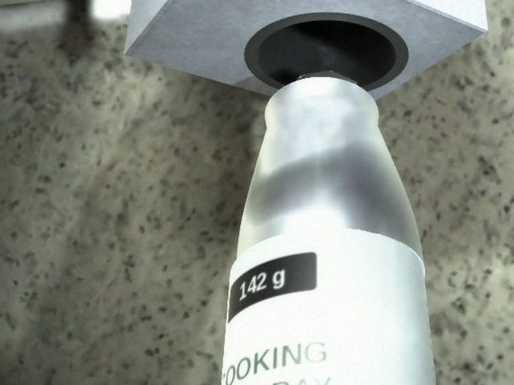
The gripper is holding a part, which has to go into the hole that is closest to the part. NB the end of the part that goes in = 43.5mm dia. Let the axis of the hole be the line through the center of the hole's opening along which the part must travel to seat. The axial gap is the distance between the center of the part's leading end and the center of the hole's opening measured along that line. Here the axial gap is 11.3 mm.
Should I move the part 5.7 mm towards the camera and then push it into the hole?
Not yet. Tilt the part's back end 15° away from the camera, pivoting on its leading end. Then make that move, and push it straight in.
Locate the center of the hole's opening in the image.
[326, 59]
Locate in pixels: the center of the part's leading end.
[323, 97]
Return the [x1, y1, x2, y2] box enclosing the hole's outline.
[256, 20, 395, 91]
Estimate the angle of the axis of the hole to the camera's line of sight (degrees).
60°
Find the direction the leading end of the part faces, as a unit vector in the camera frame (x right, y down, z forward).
[-0.03, -0.77, 0.64]
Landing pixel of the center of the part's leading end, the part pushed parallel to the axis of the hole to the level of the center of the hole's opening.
[323, 67]
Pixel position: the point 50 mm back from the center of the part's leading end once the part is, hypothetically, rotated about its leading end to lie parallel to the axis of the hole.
[323, 242]
